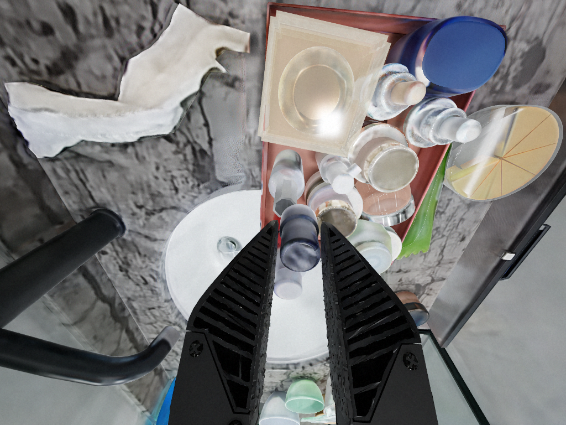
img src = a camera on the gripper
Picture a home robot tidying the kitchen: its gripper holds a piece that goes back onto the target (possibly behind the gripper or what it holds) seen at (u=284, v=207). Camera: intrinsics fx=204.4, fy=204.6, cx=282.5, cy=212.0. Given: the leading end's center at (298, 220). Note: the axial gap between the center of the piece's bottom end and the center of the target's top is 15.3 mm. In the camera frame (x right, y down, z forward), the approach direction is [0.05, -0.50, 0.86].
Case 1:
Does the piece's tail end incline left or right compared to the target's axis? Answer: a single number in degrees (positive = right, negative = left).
0
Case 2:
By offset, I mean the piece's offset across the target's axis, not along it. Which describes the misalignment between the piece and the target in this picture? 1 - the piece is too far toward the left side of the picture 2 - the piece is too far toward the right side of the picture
2
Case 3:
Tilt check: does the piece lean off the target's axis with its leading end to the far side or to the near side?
far side
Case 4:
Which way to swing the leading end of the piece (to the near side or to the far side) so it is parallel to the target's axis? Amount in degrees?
5 degrees to the near side
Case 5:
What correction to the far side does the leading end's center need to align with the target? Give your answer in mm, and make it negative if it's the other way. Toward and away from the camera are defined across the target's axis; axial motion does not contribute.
0
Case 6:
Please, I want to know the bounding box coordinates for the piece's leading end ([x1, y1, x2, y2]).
[280, 204, 316, 235]
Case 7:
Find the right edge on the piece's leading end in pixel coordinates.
(316, 220)
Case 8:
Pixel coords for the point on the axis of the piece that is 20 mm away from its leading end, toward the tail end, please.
(299, 238)
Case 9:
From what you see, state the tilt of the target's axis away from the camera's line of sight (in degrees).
29
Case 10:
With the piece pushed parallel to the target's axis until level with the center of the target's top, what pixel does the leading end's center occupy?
(298, 207)
